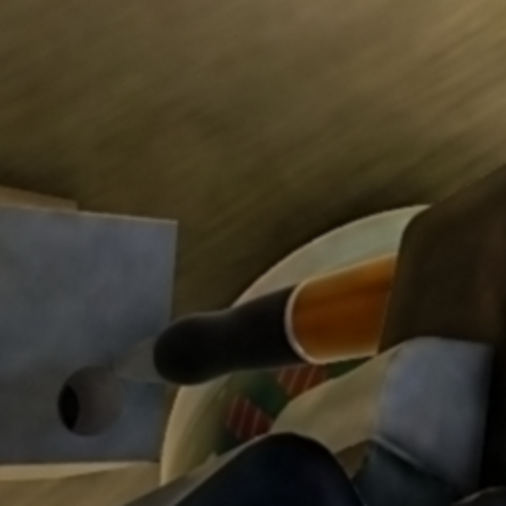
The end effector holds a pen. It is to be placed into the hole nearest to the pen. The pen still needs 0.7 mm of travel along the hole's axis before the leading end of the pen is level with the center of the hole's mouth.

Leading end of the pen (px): (120, 367)
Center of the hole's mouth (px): (91, 400)
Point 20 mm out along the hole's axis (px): (148, 386)
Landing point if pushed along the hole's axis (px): (118, 367)

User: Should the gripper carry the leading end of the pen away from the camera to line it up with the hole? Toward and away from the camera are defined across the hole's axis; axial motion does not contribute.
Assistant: No

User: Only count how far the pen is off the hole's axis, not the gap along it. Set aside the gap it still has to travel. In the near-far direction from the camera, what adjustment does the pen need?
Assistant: Move it nearer the camera.

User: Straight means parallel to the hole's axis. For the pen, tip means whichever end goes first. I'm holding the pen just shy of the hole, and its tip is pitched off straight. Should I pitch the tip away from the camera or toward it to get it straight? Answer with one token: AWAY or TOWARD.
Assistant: AWAY

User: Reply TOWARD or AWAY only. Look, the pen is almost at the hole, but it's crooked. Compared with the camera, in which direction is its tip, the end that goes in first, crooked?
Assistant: TOWARD
